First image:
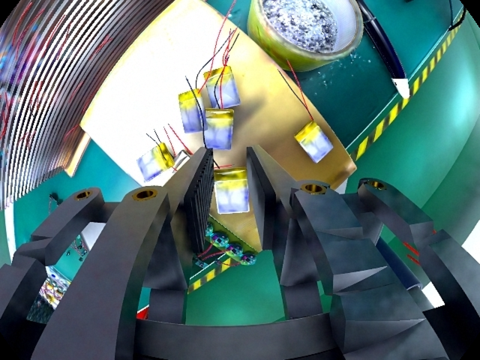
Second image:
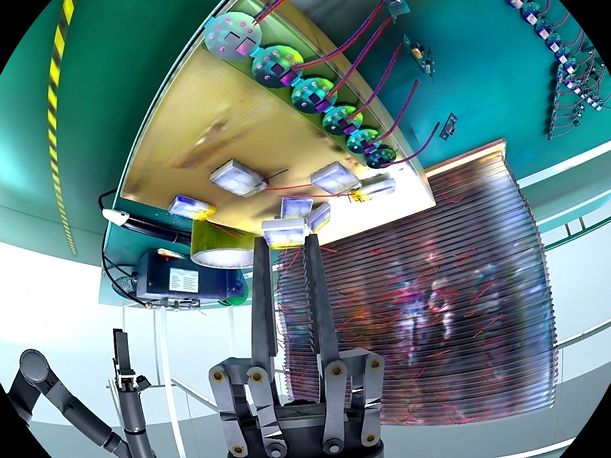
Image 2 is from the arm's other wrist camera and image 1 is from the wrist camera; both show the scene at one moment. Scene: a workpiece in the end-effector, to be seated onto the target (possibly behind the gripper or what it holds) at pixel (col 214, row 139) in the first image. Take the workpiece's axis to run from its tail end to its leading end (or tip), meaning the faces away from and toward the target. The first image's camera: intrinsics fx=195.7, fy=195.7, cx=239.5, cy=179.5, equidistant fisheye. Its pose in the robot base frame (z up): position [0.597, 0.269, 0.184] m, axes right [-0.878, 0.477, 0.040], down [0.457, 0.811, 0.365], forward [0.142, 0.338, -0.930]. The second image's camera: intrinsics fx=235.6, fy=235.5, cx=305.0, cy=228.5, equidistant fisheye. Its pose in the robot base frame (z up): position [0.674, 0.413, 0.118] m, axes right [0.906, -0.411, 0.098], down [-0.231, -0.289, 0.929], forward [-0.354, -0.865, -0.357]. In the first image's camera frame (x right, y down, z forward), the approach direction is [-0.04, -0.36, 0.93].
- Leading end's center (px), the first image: (209, 150)
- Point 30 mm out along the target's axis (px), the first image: (209, 148)
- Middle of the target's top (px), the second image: (300, 197)
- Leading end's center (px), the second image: (305, 244)
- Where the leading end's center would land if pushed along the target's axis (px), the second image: (300, 196)
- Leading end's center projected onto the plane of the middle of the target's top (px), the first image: (214, 140)
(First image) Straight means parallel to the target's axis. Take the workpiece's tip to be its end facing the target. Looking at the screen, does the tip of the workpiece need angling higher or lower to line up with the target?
Lower
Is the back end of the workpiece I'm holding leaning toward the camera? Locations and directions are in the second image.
Yes.
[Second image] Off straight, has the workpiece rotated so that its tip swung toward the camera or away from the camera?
Away from the camera
